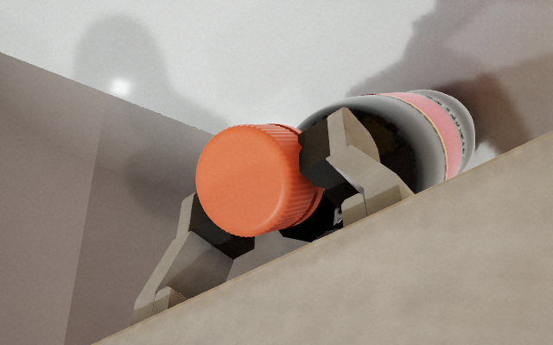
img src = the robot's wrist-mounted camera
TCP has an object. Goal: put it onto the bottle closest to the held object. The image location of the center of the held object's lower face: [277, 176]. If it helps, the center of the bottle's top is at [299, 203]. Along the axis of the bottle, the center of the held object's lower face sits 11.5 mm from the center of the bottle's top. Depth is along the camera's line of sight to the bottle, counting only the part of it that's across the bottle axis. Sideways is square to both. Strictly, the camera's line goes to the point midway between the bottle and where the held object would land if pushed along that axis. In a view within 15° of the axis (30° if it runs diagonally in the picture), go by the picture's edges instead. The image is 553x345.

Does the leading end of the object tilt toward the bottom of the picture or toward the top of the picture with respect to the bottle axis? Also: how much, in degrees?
6° down
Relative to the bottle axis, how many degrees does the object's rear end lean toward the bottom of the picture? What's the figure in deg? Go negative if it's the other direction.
-6
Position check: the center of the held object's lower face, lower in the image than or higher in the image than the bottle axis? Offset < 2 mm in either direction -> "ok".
higher
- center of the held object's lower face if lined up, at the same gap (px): [284, 212]
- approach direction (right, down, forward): [0.43, -0.16, 0.89]
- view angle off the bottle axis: 26°
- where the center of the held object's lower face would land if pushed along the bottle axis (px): [292, 170]
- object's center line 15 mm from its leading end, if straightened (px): [253, 185]
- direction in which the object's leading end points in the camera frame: [0.46, -0.06, 0.89]
